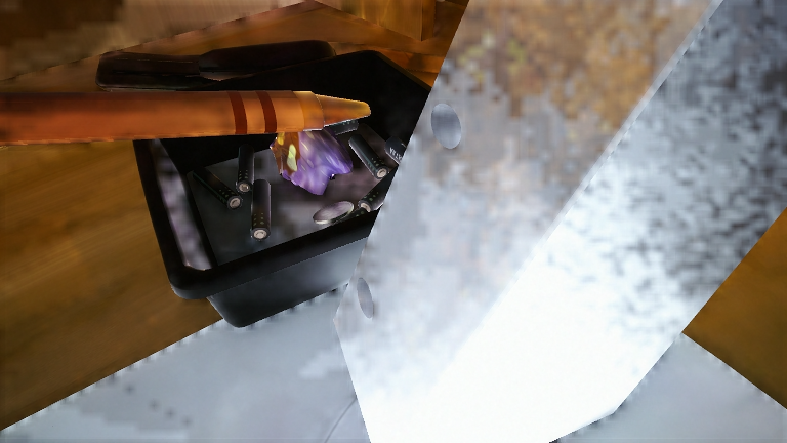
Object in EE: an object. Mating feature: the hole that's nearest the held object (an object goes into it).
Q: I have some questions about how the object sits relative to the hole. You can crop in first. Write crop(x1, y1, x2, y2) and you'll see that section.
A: crop(80, 0, 470, 390)
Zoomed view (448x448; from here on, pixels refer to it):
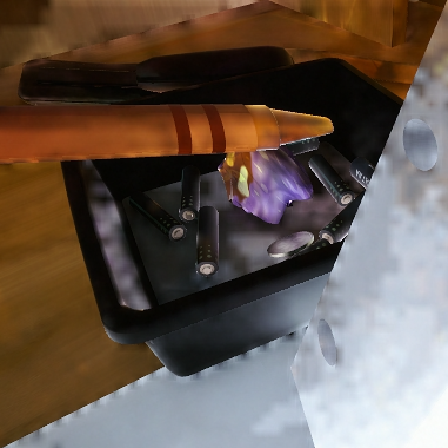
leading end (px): (329, 125)
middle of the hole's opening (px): (419, 144)
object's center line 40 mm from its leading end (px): (68, 131)
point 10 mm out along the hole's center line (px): (375, 135)
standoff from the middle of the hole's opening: 20 mm
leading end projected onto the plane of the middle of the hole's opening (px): (421, 143)
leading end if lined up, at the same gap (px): (328, 126)
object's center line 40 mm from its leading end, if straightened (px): (65, 72)
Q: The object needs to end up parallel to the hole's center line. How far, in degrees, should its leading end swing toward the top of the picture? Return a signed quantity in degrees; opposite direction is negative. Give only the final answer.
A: -11
